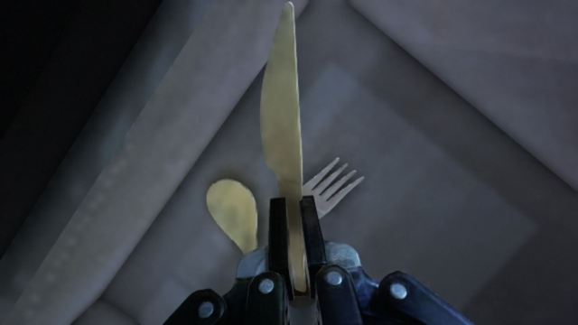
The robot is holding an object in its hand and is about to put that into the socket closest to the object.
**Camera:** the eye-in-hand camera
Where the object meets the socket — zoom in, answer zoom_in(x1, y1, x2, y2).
zoom_in(260, 225, 360, 325)
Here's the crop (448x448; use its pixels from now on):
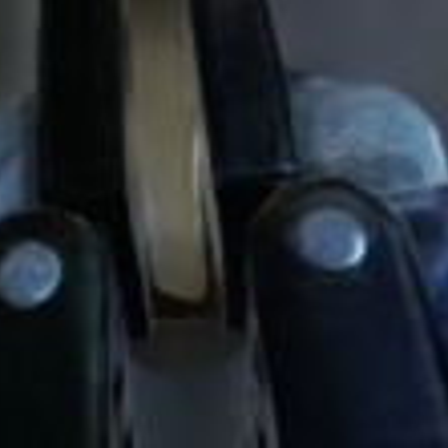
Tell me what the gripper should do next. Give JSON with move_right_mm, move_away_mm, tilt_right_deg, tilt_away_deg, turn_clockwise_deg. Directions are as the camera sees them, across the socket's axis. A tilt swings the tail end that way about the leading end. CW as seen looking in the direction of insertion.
{"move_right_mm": -0.1, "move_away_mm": -0.1, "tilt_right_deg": 1, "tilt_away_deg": 1, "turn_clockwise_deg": -19}
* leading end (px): (179, 288)
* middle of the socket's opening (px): (179, 298)
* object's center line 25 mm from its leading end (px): (169, 177)
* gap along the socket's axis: 2 mm
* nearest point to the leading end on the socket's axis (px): (178, 289)
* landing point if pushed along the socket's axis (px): (180, 297)
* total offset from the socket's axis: 0 mm
